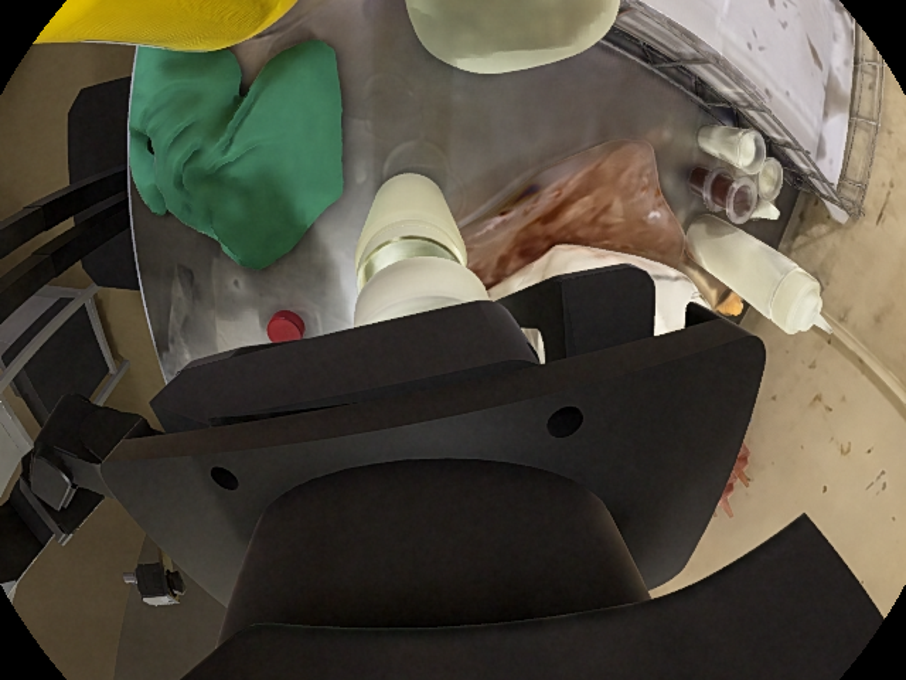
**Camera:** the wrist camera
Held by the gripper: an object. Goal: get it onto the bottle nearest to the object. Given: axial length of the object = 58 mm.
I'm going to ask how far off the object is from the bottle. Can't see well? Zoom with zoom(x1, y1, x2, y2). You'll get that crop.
zoom(300, 180, 540, 420)
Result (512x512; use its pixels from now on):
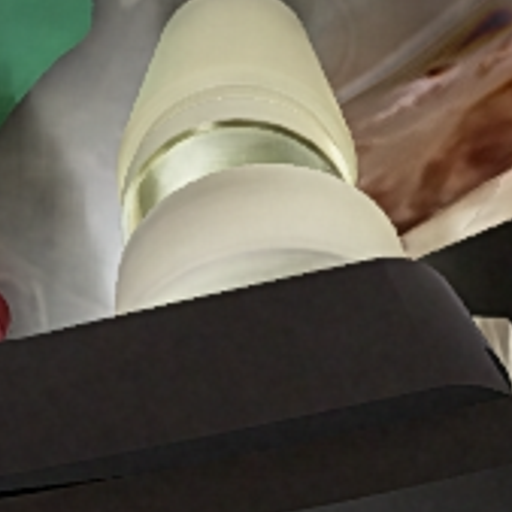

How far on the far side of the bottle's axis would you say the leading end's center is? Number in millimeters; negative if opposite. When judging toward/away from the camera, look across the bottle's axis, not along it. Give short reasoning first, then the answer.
Leading end at [262, 290], bottle at [238, 231]
Gap along the axis ≈ 20.9 mm
Pushed straight on, it lands at [257, 238]
Its miss has a component of 8.4 px away from the camera
Scale that way ≈ 4.24 px/mm
Offset = 8.4 / 4.24 = 2.0 mm
=> +2.0

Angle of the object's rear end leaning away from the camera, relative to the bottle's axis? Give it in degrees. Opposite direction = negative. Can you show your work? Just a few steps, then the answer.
If it were straight, the object would be seen about 32° from end-on
It's seen about 39° from end-on
Its rear end leans 39 - 32 = 7° away from the camera, so its leading end points toward the camera
=> +7
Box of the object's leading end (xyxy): [117, 162, 403, 391]
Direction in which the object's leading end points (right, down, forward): [-0.14, -0.67, 0.73]
